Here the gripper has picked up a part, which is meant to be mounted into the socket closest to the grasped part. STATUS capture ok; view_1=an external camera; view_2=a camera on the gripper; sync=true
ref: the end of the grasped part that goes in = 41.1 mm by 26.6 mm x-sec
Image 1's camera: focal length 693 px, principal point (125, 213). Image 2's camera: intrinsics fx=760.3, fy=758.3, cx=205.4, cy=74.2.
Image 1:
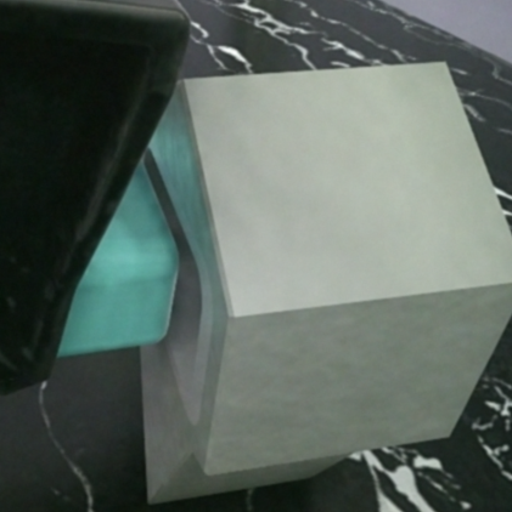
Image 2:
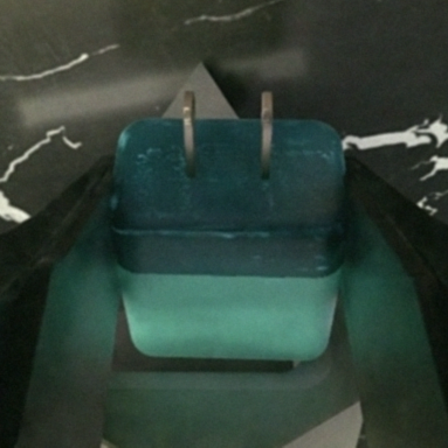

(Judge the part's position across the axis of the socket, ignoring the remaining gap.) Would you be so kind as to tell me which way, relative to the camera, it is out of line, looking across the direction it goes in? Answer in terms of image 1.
Away from the camera

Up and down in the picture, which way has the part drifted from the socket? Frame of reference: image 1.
Up

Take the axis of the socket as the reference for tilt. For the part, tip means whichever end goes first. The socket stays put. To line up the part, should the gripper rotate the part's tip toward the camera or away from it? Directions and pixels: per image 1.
Rotate the tip 3° toward the camera.
